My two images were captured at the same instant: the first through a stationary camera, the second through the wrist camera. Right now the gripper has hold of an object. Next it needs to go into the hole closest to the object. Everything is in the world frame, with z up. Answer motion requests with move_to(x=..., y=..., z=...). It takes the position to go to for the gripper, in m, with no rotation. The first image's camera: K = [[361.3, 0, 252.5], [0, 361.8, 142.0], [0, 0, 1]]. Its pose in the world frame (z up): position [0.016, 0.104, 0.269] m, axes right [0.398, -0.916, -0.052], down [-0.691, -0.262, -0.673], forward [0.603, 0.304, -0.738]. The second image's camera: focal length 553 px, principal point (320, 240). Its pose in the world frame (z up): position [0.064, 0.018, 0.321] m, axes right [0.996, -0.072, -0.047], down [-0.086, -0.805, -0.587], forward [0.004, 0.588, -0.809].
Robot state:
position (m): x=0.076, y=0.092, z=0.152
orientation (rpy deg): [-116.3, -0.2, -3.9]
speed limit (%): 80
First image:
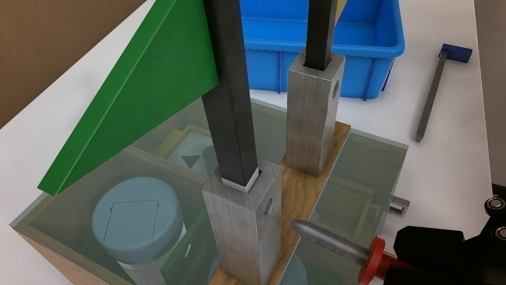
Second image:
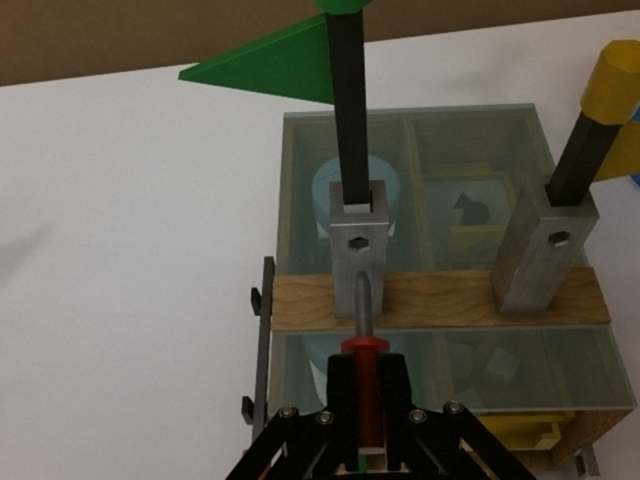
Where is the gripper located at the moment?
x=0.076, y=0.092, z=0.152
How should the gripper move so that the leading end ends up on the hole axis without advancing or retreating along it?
move_to(x=0.076, y=0.092, z=0.157)
